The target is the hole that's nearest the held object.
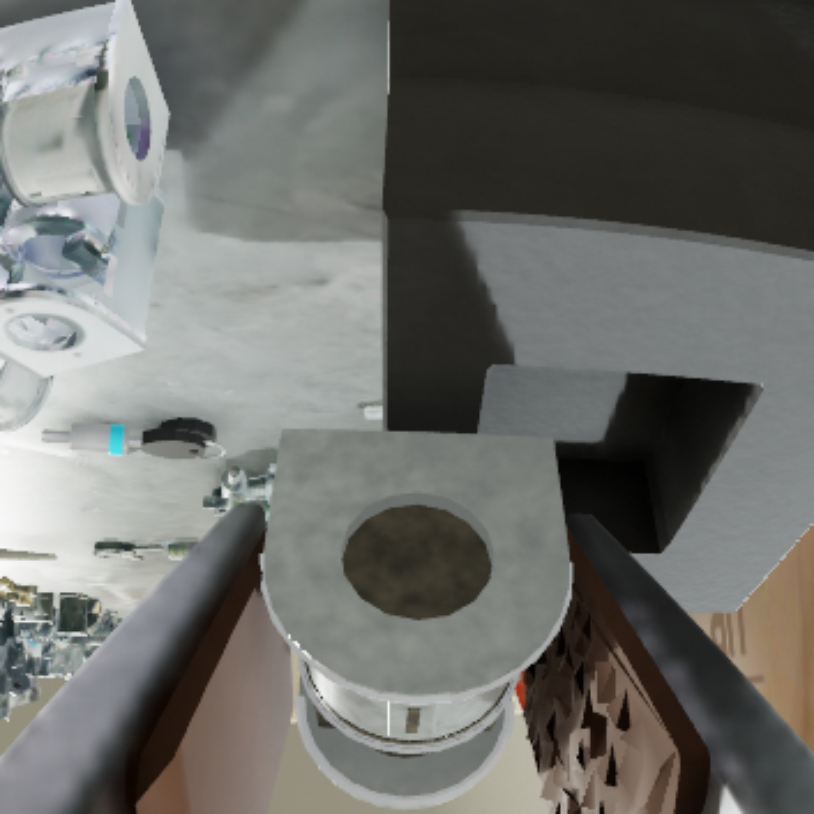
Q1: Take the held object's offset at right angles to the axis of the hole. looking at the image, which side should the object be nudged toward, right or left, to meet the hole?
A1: right
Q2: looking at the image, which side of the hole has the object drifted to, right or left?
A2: left
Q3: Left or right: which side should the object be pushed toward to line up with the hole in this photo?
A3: right
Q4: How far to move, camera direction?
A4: 4 mm away from the camera.
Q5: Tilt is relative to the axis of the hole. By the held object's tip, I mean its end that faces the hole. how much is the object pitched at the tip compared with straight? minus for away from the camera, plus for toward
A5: -5°
